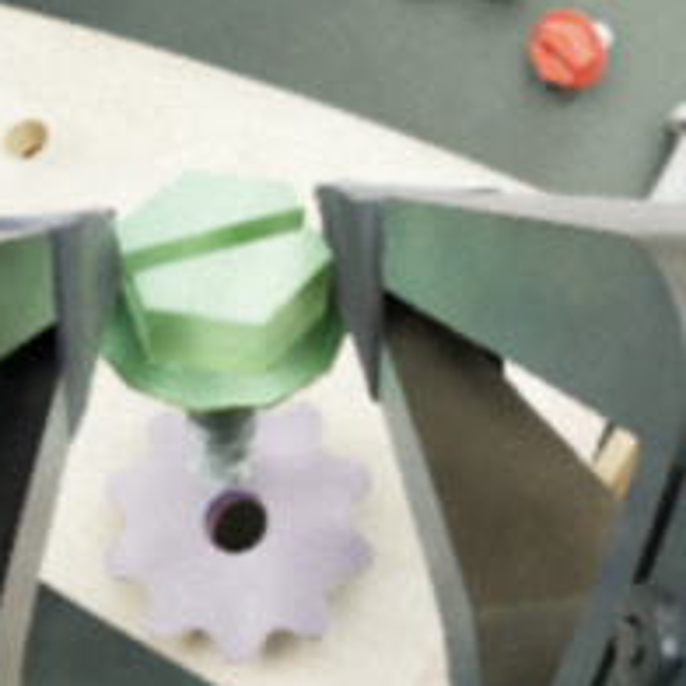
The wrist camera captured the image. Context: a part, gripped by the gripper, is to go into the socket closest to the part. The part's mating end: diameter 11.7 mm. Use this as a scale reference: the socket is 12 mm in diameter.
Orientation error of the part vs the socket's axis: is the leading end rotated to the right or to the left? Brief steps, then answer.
Leading end at (217, 465)
50 mm back along its center line: (217, 282)
If it were straight, that would be at (158, 375)
The difference has a component of 56.0 px to the right
At about 7.84 px/mm, that's 56.0 / 7.84 = 7.1 mm
Its tail end leans asin(7.1 / 50) = 8° that way, so its leading end points to the left
So: left
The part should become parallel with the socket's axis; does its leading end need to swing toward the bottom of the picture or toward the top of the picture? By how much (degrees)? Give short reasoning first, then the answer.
Leading end at (217, 465)
50 mm back along its center line: (217, 282)
If it were straight, that would be at (158, 375)
The difference has a component of 96.0 px toward the top of the picture
At about 7.34 px/mm, that's 96.0 / 7.34 = 13.1 mm
Its tail end leans asin(13.1 / 50) = 15° that way, so its leading end points toward the bottom of the picture
So: up, 15°
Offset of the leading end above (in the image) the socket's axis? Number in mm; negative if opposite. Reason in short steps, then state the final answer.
Leading end at (217, 465), socket at (235, 521)
Gap along the axis ≈ 9.2 mm
Pushed straight in, it lands at (224, 475)
Its miss has a component of 46.4 px toward the top of the picture
Scale that way ≈ 5.21 px/mm
Offset = 46.4 / 5.21 = 8.9 mm
So: 8.9
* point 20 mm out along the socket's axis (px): (220, 502)
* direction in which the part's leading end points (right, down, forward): [0.04, 0.58, 0.82]
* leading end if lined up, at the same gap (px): (228, 513)
